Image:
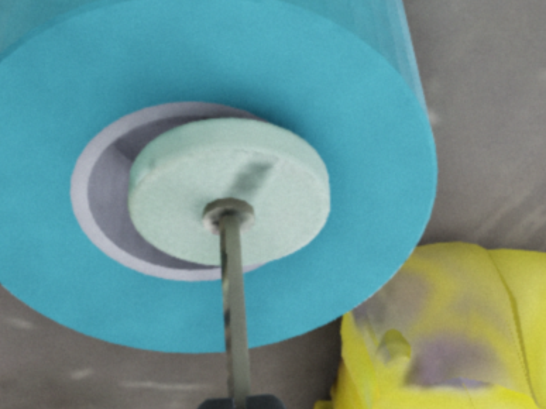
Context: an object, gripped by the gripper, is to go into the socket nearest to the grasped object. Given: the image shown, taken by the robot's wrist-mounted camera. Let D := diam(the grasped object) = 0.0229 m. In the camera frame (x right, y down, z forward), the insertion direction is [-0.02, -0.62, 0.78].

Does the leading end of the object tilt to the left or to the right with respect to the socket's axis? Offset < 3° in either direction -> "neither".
neither
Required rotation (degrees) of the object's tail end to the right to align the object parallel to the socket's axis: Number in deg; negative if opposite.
1
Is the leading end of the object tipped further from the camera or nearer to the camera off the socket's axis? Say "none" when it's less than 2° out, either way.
Nearer
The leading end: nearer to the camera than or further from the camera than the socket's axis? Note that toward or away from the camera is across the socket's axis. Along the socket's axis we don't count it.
Nearer
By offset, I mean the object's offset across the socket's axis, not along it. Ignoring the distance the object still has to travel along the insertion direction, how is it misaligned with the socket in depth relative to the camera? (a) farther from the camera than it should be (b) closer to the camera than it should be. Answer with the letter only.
b
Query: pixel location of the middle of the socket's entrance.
[192, 197]
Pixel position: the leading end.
[228, 179]
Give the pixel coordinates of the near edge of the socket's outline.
[191, 115]
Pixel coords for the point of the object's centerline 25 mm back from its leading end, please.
[228, 375]
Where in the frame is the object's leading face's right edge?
[328, 180]
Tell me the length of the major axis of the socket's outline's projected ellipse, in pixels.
210 px
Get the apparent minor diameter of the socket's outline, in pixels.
154 px
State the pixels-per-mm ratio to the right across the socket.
8.3
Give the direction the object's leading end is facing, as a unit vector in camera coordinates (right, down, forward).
[0.00, -0.76, 0.65]
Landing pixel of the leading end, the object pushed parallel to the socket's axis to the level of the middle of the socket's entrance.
[228, 163]
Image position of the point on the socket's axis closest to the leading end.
[192, 213]
